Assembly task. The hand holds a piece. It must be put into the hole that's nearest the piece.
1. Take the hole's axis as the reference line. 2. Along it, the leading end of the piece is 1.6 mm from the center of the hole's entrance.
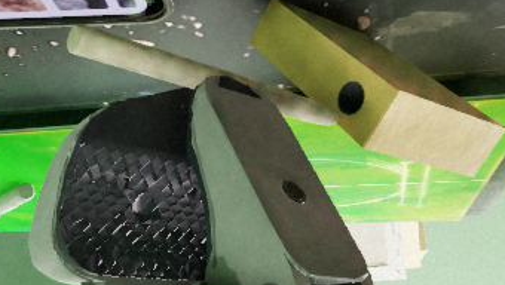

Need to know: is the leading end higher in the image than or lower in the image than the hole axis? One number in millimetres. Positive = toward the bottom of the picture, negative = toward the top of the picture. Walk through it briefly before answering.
Leading end at x=335, y=118, hole at x=350, y=98
Gap along the axis ≈ 1.6 mm
Pushed straight in, it lands at x=339, y=119
Its miss has a component of 24.2 px toward the bottom of the picture
Scale that way ≈ 3.97 px/mm
Offset = 24.2 / 3.97 = 6.1 mm
=> 6.1

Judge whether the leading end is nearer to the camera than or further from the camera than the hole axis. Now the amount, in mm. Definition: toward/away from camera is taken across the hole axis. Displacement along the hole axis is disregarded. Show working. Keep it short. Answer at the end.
Leading end at x=335, y=118, hole at x=350, y=98
Gap along the axis ≈ 1.6 mm
Pushed straight in, it lands at x=339, y=119
Its miss has a component of 4.6 px further from the camera
Scale that way ≈ 2.98 px/mm
Offset = 4.6 / 2.98 = 1.5 mm
=> 1.5 mm further

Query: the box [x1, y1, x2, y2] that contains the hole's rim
[338, 82, 363, 113]

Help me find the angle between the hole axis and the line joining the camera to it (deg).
43

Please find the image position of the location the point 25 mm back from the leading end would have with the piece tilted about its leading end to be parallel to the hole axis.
x=260, y=96

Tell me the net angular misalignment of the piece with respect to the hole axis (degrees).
1
